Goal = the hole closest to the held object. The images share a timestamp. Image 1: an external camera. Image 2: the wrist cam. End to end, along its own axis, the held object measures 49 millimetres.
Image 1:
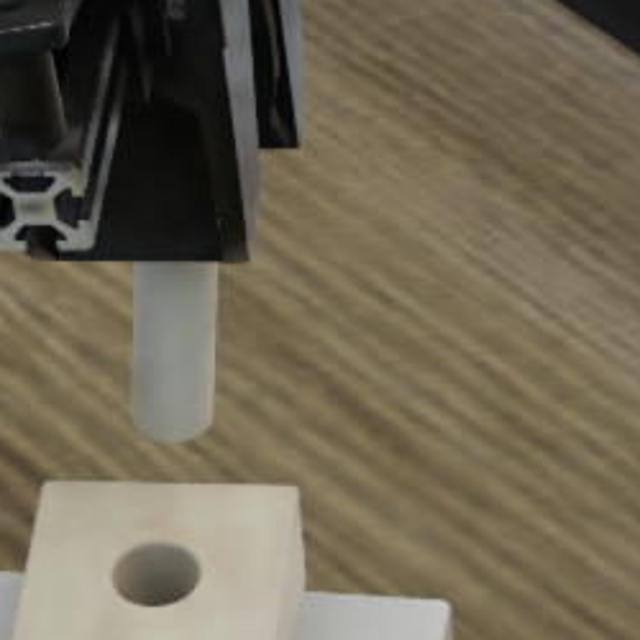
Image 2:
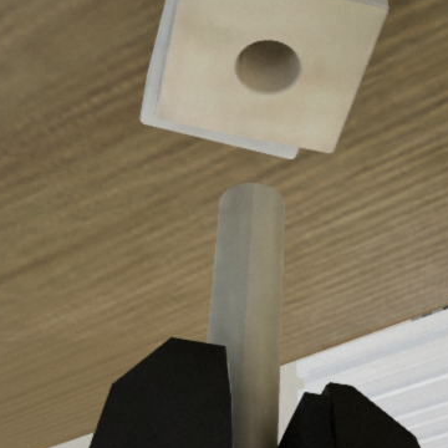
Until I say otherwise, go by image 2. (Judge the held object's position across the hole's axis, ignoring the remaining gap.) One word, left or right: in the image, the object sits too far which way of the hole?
left

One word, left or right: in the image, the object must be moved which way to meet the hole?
right

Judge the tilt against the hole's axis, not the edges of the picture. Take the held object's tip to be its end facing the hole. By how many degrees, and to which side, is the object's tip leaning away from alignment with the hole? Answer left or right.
2 degrees, right

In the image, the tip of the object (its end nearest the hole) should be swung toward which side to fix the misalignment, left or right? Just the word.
left

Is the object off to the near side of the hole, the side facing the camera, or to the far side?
far

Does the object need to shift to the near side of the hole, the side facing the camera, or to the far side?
near

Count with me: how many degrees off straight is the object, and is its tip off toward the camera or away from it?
5 degrees, toward the camera.

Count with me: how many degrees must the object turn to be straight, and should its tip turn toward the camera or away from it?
5 degrees, away from the camera.
